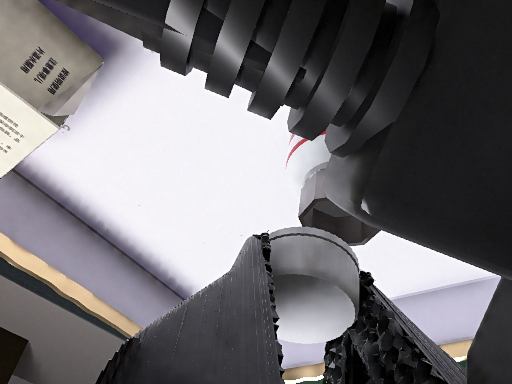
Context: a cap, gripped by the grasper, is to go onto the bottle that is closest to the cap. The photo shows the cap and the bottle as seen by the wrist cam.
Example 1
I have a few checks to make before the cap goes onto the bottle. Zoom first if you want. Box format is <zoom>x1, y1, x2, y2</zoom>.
<zoom>190, 114, 460, 384</zoom>
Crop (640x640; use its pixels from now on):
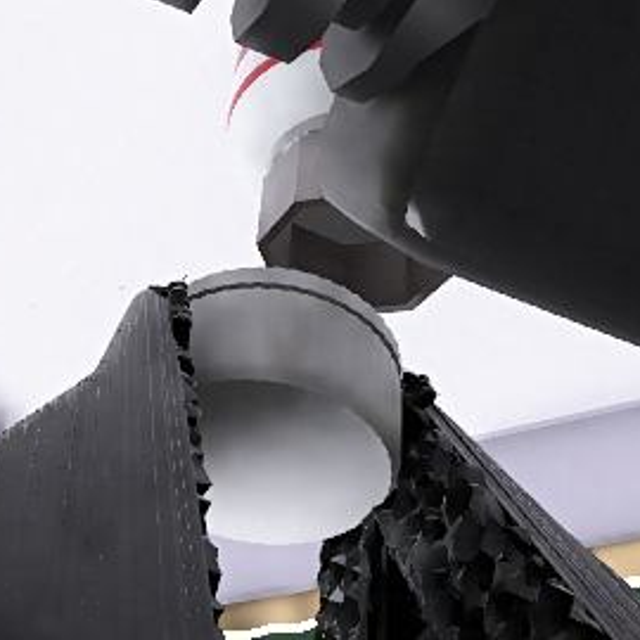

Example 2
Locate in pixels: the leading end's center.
(269, 359)

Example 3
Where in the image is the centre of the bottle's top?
(356, 258)

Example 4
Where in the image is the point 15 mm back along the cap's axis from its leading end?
(259, 465)

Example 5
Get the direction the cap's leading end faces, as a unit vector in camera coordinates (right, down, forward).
[0.15, -0.62, 0.77]

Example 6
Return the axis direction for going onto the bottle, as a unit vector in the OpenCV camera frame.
[0.14, -0.73, 0.67]

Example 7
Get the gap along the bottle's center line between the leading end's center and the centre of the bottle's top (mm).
15 mm

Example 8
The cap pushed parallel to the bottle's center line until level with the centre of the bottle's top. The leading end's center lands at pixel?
(279, 259)

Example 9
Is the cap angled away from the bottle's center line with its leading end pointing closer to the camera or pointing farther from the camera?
farther

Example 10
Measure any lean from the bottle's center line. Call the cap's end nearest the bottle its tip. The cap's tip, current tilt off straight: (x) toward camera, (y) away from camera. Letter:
y

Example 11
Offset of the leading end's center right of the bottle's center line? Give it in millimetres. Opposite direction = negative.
-9

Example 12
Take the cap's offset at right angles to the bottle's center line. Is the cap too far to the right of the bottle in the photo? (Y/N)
N

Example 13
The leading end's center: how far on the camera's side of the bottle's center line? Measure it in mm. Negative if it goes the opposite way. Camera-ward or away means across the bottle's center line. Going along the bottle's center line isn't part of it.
-1

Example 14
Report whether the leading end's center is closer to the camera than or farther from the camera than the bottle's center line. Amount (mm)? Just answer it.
farther, 1 mm

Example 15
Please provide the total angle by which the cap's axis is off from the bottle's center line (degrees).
8°
